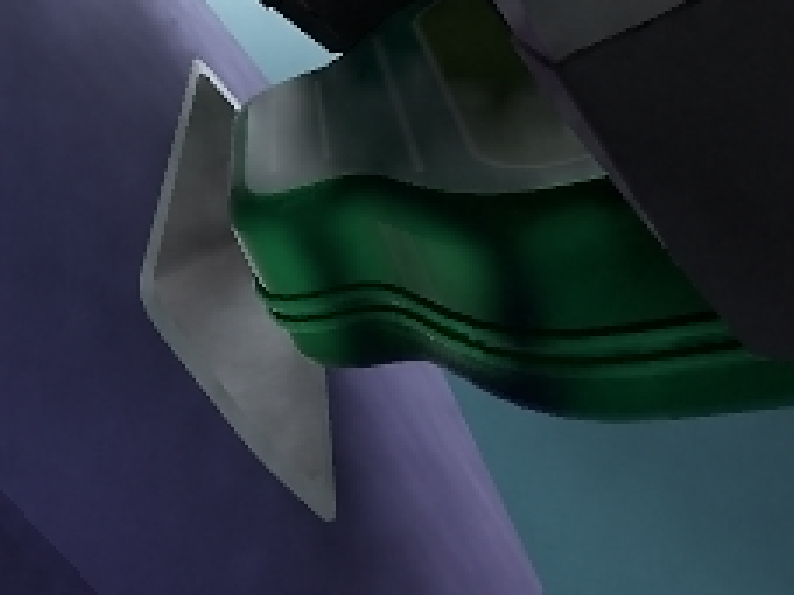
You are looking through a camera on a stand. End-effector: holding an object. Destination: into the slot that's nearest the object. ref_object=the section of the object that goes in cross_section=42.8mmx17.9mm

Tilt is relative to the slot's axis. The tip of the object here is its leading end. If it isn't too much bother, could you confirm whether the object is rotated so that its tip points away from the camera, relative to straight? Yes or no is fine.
No
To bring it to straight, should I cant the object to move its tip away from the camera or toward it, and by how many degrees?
Tip away from the camera, 5.6°
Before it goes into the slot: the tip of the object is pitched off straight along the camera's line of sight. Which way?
Toward the lens
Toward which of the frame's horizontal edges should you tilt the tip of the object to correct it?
Toward the bottom edge
